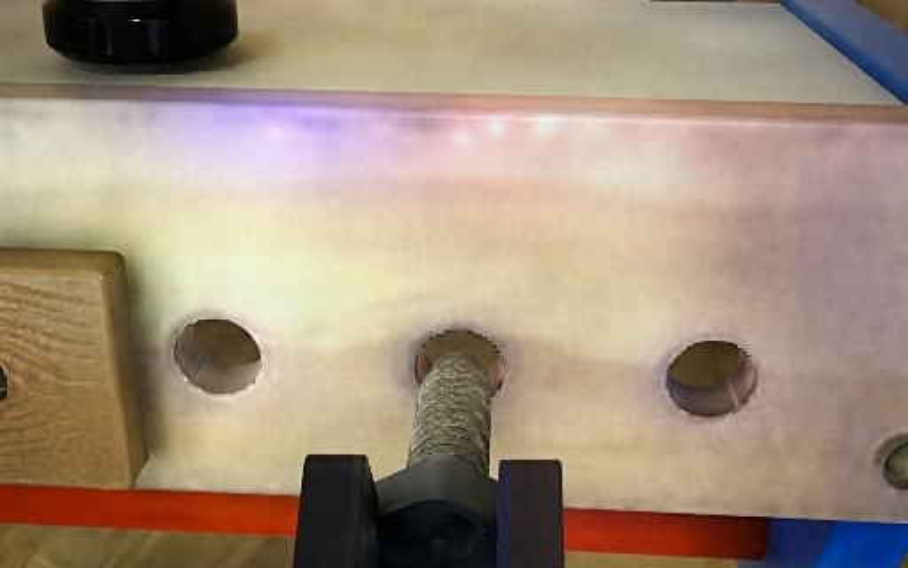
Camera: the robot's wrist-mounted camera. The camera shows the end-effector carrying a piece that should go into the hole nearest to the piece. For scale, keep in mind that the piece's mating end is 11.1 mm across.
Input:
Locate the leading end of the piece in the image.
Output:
(457, 372)

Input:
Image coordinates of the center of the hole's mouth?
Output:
(459, 369)

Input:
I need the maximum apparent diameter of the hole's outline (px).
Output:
87 px

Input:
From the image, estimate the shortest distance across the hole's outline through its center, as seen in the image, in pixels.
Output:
76 px

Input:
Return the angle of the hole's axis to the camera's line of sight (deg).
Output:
29 degrees

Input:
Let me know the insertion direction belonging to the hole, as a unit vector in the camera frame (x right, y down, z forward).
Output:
[0.06, -0.41, 0.91]

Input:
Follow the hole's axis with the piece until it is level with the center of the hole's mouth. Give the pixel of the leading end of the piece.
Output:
(458, 367)

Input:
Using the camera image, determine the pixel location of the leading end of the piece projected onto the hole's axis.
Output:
(459, 374)

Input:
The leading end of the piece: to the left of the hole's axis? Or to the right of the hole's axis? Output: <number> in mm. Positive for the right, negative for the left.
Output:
-0.2

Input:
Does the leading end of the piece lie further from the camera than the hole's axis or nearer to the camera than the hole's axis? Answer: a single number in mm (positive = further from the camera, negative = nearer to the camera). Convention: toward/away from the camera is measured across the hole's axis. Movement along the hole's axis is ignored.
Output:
-0.4

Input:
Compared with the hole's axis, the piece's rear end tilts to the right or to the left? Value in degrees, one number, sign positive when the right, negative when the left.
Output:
1

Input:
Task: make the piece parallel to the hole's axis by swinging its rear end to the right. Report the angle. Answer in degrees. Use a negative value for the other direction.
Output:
-1

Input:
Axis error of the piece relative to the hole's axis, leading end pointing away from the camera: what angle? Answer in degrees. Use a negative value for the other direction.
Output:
2
